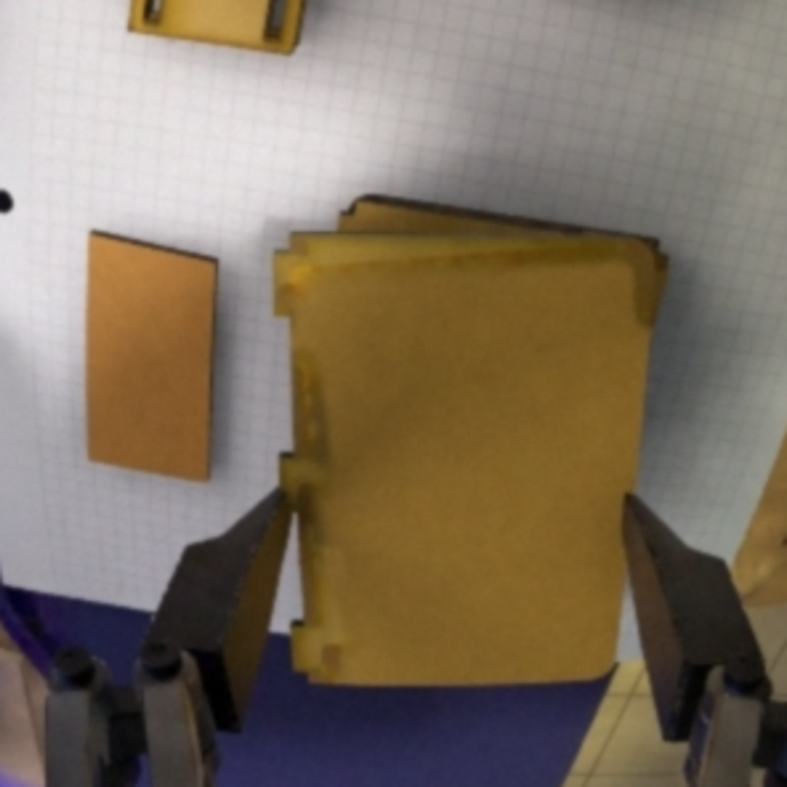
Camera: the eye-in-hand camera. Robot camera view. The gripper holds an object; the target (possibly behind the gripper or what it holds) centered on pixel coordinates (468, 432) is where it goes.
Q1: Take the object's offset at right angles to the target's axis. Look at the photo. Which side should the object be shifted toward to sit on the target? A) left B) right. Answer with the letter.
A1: B
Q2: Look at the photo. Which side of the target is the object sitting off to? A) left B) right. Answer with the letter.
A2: A
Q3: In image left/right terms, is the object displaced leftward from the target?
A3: Yes
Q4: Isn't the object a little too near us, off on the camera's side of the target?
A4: Yes
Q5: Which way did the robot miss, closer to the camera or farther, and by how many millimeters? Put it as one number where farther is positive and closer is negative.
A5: -3.3 mm
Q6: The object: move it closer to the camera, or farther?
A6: Farther
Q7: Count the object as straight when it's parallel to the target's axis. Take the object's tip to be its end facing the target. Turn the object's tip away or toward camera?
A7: toward
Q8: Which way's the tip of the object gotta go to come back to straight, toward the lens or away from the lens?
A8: Toward
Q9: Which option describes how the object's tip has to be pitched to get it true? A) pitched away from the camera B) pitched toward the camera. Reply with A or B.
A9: B
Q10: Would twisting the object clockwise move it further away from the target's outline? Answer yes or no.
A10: No
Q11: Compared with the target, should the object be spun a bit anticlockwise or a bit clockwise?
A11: clockwise
